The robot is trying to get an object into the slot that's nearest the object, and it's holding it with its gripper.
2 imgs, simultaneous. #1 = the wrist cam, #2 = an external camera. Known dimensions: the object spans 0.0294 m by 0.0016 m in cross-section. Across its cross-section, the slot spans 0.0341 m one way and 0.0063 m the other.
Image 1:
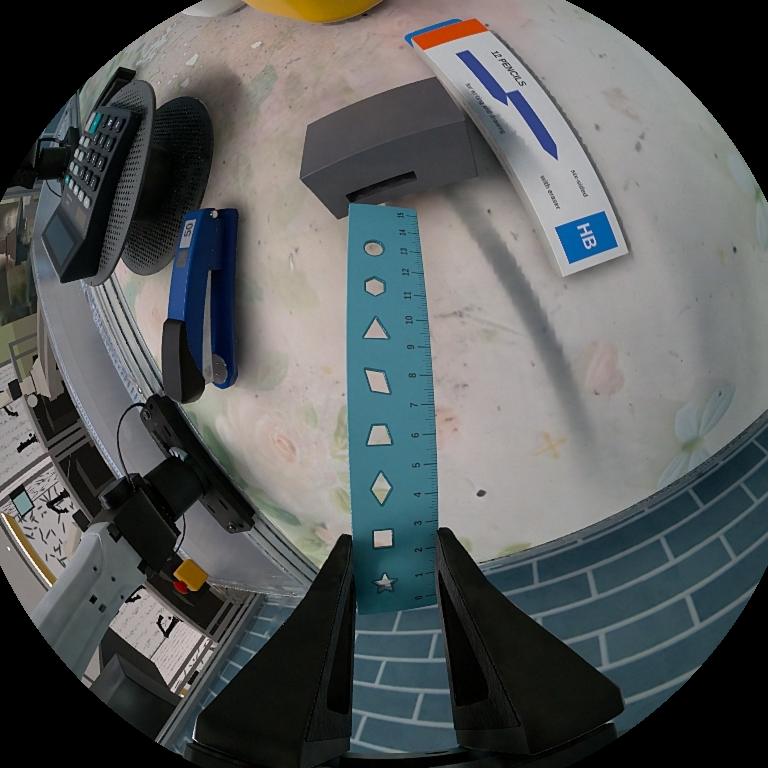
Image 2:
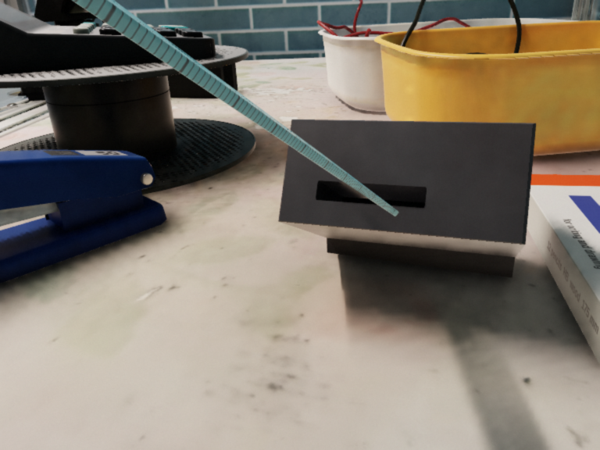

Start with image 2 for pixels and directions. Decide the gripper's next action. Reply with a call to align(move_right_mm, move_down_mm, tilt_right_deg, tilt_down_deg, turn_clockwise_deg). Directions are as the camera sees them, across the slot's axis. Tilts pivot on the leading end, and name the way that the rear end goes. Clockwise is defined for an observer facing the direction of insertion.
align(0.2, 0.2, 3, 1, -32)
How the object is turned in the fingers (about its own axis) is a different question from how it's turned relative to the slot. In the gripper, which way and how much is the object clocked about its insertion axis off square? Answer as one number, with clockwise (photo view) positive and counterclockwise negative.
10.4°
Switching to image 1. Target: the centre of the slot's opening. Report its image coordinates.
(380, 186)
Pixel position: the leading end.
(383, 206)
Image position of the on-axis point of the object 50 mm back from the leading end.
(387, 307)
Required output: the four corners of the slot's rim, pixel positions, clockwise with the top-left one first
(344, 195), (413, 170), (417, 179), (350, 203)
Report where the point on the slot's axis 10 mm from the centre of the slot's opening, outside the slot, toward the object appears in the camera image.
(382, 200)
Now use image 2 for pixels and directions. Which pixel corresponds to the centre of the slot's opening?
(369, 193)
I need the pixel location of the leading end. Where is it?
(357, 184)
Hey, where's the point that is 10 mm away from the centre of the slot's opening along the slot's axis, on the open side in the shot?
(361, 187)
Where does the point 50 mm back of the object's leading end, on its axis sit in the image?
(280, 128)
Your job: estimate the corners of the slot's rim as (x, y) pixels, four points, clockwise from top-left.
(317, 180), (426, 187), (424, 208), (315, 199)
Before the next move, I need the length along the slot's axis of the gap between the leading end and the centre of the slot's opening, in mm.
14.2 mm
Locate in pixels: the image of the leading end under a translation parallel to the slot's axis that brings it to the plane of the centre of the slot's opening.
(368, 193)
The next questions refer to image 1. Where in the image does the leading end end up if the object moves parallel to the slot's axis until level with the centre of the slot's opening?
(380, 186)
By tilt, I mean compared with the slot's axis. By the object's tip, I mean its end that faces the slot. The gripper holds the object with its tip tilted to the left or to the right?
The tip is tilted to the right.
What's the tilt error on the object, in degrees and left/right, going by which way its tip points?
3.5° right
